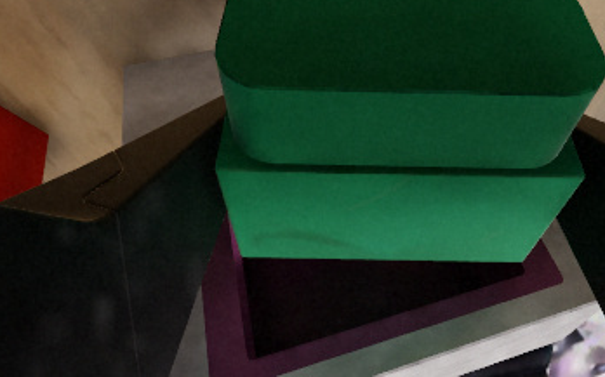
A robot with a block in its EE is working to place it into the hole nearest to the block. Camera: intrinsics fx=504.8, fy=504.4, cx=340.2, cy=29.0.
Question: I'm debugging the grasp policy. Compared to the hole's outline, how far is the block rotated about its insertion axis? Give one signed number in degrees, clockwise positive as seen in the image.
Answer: 16°
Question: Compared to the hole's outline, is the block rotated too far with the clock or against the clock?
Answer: with
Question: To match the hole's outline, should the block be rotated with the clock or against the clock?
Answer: against
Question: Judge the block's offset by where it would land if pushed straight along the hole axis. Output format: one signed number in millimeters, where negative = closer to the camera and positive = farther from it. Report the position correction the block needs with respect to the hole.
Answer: -7.1
